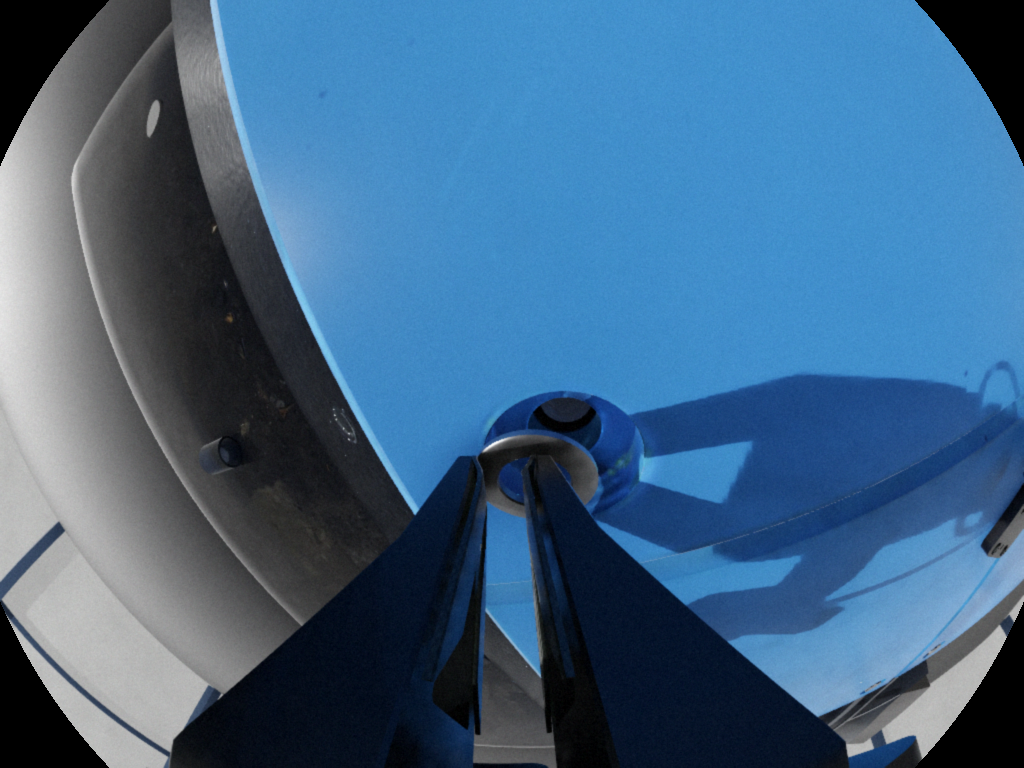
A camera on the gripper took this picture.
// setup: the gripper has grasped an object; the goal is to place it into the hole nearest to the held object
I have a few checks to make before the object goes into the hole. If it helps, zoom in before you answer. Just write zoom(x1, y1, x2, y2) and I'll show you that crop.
zoom(410, 250, 790, 630)
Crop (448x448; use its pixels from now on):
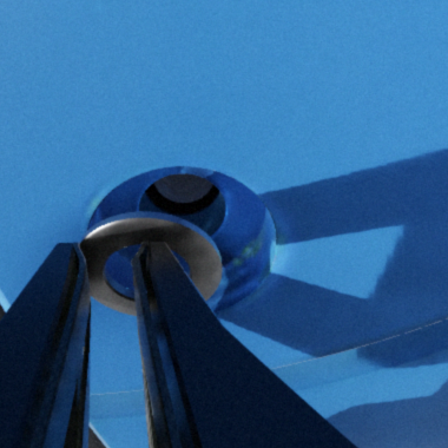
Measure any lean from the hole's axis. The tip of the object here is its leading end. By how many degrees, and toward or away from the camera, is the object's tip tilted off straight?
8 degrees, toward the camera.
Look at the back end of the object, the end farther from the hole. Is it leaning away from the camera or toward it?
Away
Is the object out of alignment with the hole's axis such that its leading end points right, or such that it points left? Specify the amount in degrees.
0 deg
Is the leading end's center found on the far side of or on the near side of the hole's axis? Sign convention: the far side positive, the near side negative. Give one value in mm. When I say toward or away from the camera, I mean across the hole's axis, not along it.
1.2
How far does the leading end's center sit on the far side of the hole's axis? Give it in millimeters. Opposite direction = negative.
1.2
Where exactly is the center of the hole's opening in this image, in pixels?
[181, 252]
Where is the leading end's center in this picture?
[148, 265]
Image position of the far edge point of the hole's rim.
[175, 318]
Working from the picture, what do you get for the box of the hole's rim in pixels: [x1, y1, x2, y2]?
[87, 167, 275, 318]
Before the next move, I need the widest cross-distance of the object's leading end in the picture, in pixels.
146 px
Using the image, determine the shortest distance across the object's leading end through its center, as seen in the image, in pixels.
99 px
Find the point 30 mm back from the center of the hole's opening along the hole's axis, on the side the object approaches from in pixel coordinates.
[178, 367]
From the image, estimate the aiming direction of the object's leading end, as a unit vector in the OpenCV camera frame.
[0.12, -0.55, 0.82]
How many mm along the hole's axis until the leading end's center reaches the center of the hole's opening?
3.5 mm
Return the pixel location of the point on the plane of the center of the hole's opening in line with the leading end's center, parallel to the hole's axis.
[149, 255]
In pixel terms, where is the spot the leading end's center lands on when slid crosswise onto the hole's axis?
[181, 263]
